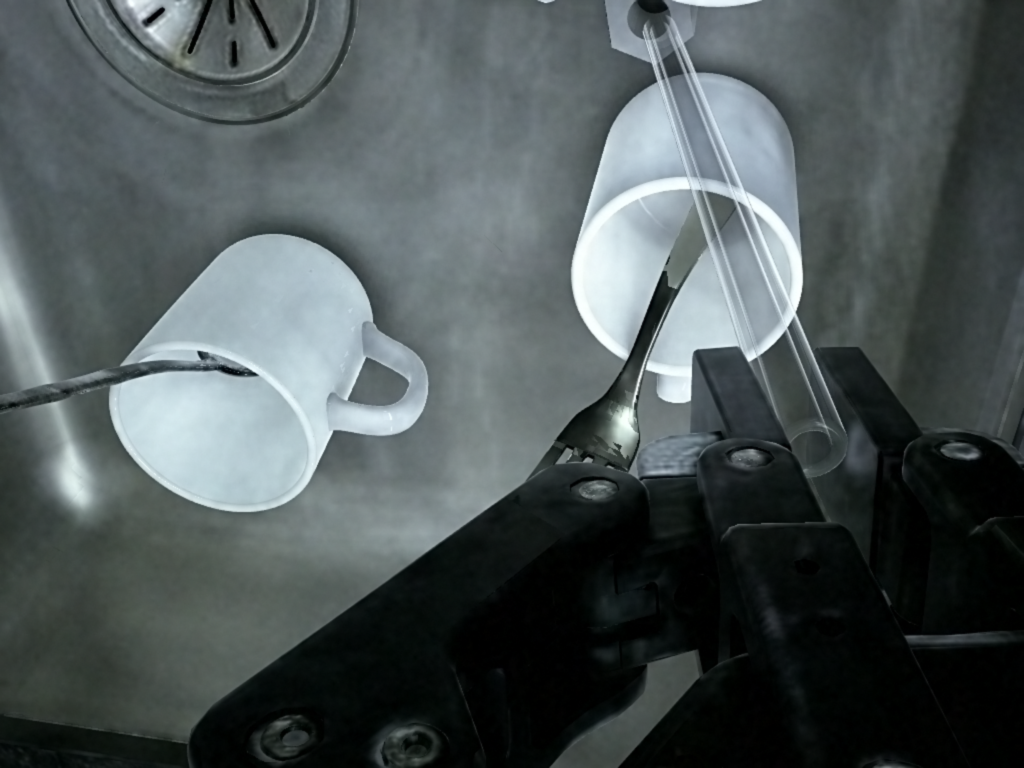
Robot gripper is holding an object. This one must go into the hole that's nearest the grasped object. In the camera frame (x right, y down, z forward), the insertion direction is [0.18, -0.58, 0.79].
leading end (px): (659, 31)
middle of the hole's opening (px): (648, 18)
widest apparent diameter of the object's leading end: 35 px
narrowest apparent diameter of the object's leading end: 33 px
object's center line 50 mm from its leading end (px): (679, 84)
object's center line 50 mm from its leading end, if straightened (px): (645, 93)
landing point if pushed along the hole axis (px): (660, 30)

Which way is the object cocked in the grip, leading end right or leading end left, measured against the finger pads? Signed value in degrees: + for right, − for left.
0

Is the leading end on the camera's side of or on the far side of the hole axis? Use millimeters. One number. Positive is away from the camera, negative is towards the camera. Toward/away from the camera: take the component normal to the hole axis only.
2.8

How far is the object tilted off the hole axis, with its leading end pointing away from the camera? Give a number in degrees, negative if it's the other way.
5

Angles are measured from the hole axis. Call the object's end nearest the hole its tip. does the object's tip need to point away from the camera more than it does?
no
